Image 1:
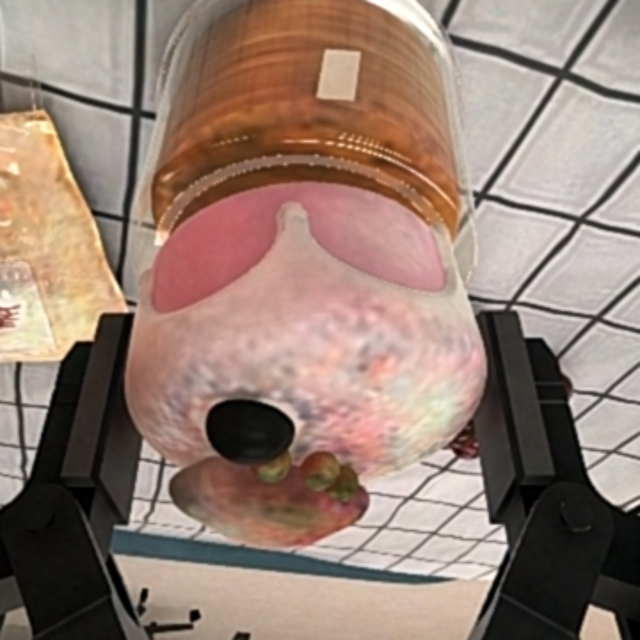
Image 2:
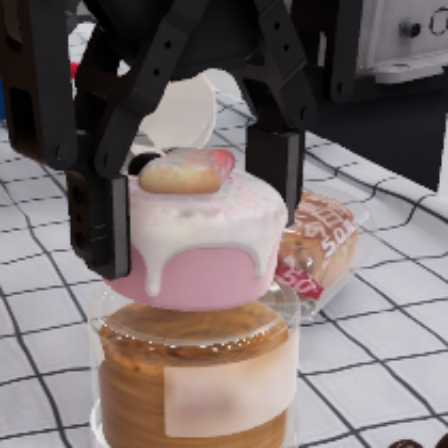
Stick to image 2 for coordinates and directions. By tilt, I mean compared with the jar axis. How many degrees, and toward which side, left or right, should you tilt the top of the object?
5 degrees, left
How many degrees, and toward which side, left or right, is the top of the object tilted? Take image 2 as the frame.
5 degrees, right
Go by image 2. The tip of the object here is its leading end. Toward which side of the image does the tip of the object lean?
Left
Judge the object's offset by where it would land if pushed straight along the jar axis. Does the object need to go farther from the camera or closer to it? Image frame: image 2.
Closer to the camera, by 3.9 mm.
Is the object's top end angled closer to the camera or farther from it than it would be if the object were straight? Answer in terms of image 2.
It's angled farther from the camera.
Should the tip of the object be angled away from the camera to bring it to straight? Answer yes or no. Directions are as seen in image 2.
yes
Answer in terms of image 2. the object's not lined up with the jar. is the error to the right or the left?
to the left
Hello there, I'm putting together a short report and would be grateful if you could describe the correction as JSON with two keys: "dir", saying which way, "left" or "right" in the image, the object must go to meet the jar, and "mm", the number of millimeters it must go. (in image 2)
{"dir": "right", "mm": 2.2}
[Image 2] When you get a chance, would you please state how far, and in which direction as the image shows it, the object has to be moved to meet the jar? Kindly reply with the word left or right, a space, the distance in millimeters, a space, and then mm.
right 2.2 mm
